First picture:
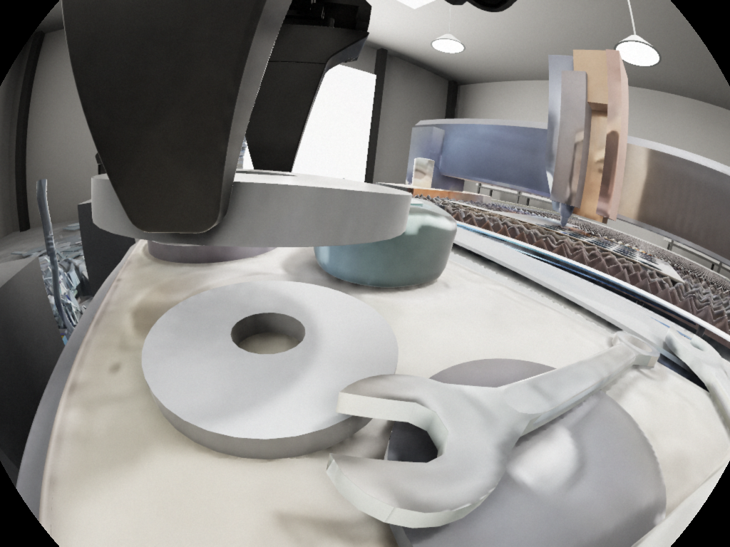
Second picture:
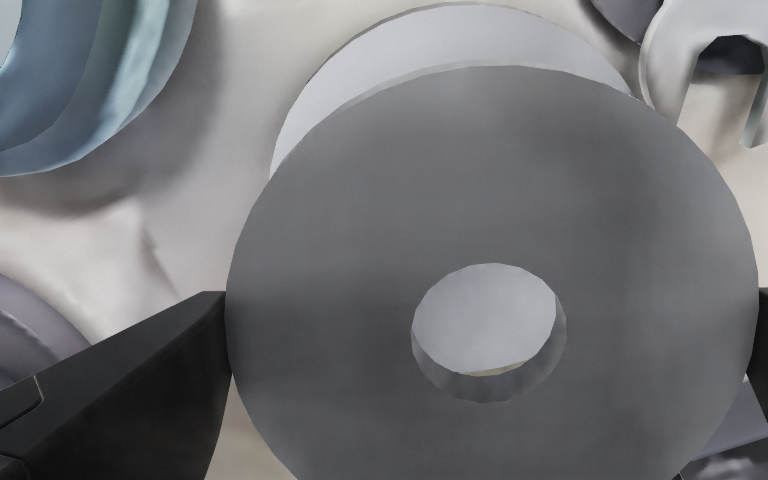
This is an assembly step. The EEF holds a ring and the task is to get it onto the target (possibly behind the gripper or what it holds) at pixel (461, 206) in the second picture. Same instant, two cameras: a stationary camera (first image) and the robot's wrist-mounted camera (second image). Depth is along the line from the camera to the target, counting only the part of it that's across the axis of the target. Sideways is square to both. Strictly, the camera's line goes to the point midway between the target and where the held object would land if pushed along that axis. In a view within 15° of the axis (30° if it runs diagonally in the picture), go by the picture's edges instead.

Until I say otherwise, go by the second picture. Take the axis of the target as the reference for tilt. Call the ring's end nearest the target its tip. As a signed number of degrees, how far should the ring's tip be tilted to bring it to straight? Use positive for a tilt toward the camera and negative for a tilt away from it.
+3°
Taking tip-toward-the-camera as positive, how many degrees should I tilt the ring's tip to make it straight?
3 degrees
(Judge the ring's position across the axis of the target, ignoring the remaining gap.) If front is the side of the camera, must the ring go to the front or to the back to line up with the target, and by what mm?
To the front, 3.8 mm.
